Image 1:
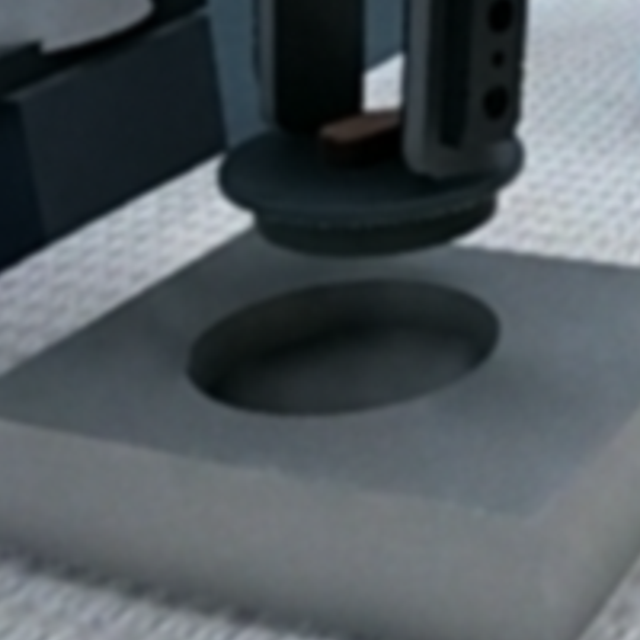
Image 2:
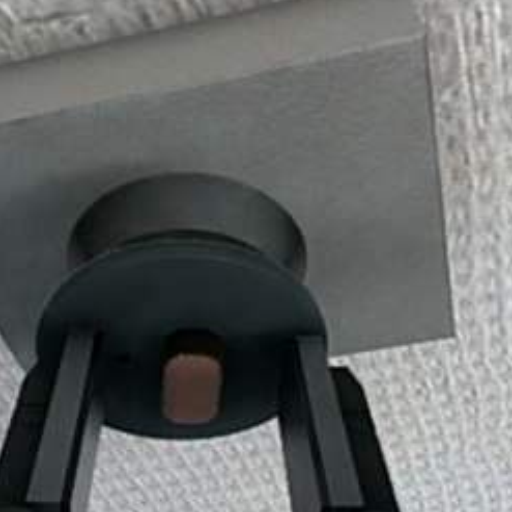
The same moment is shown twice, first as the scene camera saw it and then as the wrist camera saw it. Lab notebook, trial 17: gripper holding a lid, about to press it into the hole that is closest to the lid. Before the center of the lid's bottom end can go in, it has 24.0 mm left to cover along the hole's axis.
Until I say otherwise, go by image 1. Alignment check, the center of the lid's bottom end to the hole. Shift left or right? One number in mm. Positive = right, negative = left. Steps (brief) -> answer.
Leading end at (377, 212), hole at (344, 341)
Gap along the axis ≈ 24.0 mm
Pushed straight in, it lands at (389, 320)
Its miss has a component of 46.6 px right
Scale that way ≈ 4.95 px/mm
Offset = 46.6 / 4.95 = 9.4 mm
Final answer: -9.4
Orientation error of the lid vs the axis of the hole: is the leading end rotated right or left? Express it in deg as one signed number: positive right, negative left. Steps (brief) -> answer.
Leading end at (377, 212)
10 mm back along its center line: (372, 165)
If it were straight, that would be at (371, 165)
The difference has a component of 1.0 px right
At about 5.07 px/mm, that's 1.0 / 5.07 = 0.2 mm
Its tail end leans asin(0.2 / 10) = 1° that way, so its leading end points left
Final answer: -1
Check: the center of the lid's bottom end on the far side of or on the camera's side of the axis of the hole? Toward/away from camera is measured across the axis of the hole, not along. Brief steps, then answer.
Image 1: leading end at (377, 212), hole at (344, 341)
Image 2: leading end at (184, 308), hole at (187, 265)
Let g be the gap along the axis, d the offset away from image 1's camera, and s the offset to the right in image 1
s ≈ 9.4 mm
In image 1 it looks 24.9 mm out along the axis: 0.91 g + 0.42 d - 0.01 s = 24.9
In image 2 it looks -0.3 mm across the axis (right is positive): -0.79 d + 0.62 s = -0.3
Solving: g = 23.9 mm, d = 7.8 mm
Final answer: far side
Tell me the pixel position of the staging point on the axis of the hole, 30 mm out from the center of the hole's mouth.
(327, 202)
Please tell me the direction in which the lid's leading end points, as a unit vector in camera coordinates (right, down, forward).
[0.03, 0.93, 0.36]
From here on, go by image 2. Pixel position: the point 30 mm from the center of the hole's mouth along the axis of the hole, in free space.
(182, 366)
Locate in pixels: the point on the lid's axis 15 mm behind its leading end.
(182, 368)
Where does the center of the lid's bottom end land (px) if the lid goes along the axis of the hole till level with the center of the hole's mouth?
(188, 231)
